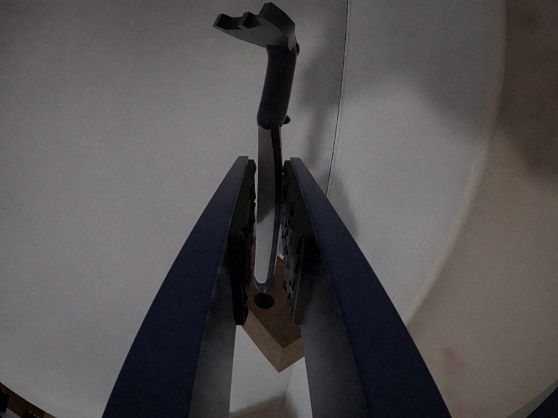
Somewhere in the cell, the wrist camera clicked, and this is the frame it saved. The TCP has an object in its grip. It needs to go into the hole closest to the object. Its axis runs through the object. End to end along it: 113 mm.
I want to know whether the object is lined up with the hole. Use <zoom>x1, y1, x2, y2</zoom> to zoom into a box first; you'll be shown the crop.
<zoom>230, 220, 330, 320</zoom>
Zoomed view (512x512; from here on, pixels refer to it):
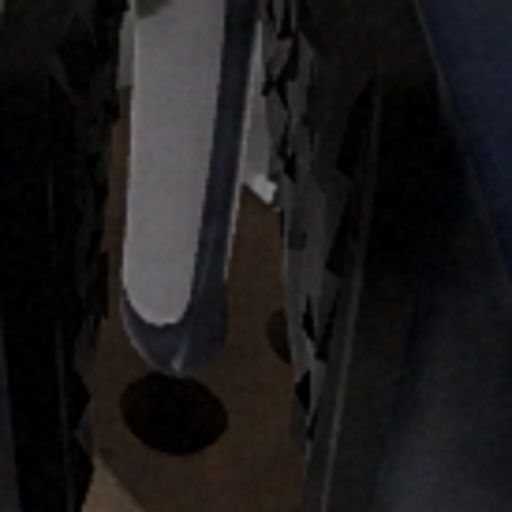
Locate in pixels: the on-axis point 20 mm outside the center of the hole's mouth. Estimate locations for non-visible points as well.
(175, 278)
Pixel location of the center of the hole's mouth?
(173, 411)
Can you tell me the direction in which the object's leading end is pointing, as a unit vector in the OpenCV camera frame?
[-0.06, 0.79, 0.60]
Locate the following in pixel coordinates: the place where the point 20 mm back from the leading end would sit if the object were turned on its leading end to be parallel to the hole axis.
(177, 192)
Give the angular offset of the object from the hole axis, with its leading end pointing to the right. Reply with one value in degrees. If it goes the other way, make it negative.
0
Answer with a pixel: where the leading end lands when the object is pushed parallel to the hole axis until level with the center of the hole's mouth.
(173, 411)
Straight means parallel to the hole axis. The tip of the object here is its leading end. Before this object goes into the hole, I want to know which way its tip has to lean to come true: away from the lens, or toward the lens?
Toward the lens
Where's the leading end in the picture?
(174, 344)
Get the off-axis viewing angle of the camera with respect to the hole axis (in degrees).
39
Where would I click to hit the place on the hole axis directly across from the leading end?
(174, 344)
